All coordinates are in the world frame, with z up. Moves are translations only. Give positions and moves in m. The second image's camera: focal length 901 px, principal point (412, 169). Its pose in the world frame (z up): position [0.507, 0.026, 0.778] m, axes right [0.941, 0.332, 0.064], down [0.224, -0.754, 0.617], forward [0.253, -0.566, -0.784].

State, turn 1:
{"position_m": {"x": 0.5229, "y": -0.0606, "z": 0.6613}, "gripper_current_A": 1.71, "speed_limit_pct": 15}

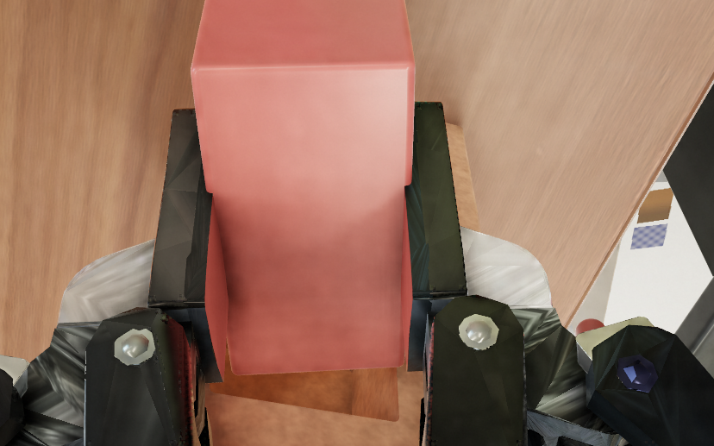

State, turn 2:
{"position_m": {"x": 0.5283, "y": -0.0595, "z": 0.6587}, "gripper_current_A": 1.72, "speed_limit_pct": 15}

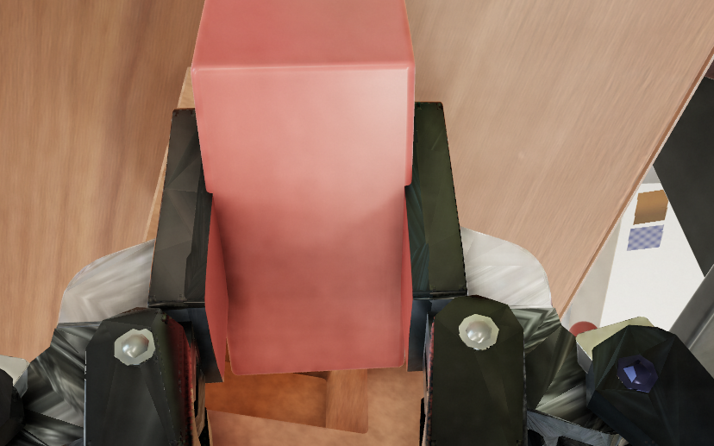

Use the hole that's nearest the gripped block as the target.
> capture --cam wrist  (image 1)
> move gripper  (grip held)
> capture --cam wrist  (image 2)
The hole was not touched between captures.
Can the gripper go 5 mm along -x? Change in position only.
{"x": -0.0050, "y": 0.0000, "z": 0.0000}
